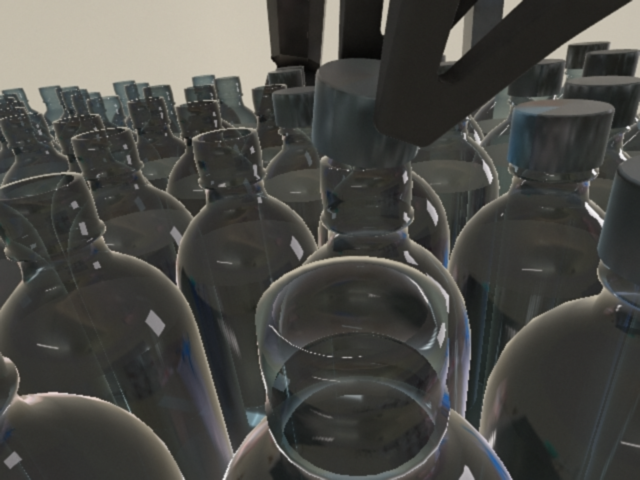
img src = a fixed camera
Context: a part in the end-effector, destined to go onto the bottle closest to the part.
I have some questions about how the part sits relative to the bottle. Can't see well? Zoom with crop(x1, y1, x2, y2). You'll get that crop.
crop(280, 30, 460, 210)
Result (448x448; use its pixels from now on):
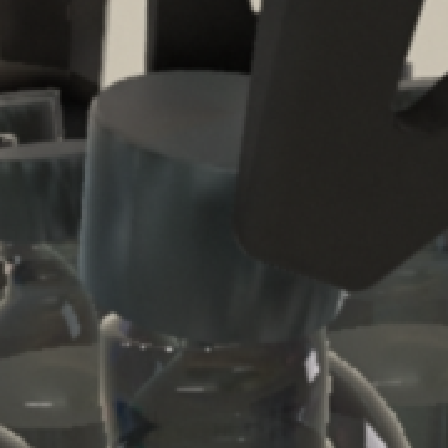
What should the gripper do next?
Swing the part's top 10.5° to the left and 11.9° further from the camera, pivoting on its bottom. Then push it straight on.
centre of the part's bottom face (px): [210, 277]
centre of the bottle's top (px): [210, 319]
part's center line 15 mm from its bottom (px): [233, 134]
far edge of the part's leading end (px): [212, 224]
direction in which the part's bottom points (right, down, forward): [-0.08, 0.77, 0.63]
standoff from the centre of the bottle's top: 4.6 mm
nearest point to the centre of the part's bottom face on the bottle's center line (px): [208, 276]
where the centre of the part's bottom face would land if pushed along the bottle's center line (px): [212, 320]
